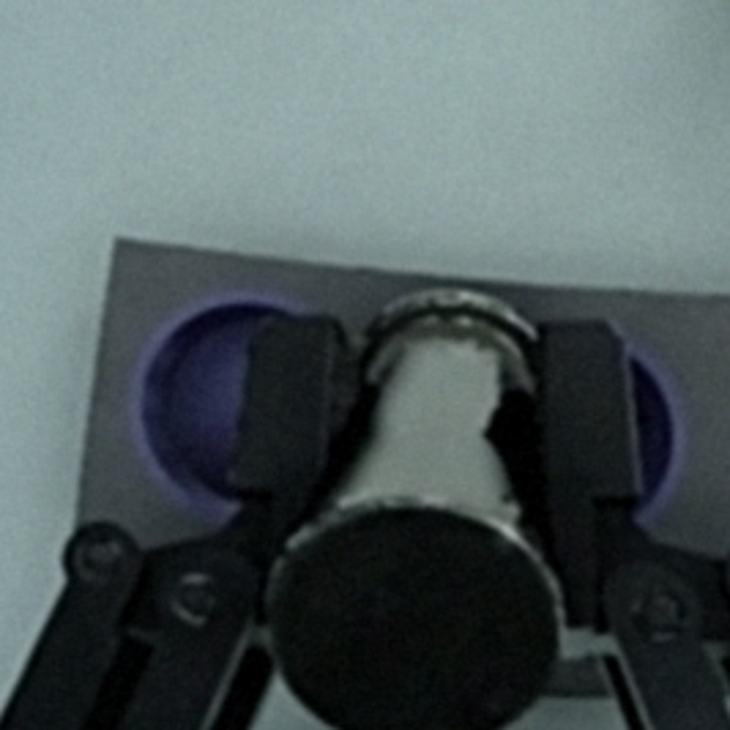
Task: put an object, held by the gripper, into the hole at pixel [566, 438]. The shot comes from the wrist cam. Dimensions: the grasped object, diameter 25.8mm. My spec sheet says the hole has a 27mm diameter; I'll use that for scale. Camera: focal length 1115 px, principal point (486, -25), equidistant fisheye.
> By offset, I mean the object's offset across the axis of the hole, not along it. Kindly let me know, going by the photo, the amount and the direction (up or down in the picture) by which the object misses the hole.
Up, 5.5 mm

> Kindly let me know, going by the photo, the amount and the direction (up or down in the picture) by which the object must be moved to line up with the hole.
Down, 5.5 mm

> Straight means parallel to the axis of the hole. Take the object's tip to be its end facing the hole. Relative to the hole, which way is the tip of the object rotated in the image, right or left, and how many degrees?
Right, 3 degrees

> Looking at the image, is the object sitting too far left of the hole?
Yes

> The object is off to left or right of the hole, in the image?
Left

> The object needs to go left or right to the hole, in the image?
Right

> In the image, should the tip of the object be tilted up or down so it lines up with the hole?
down
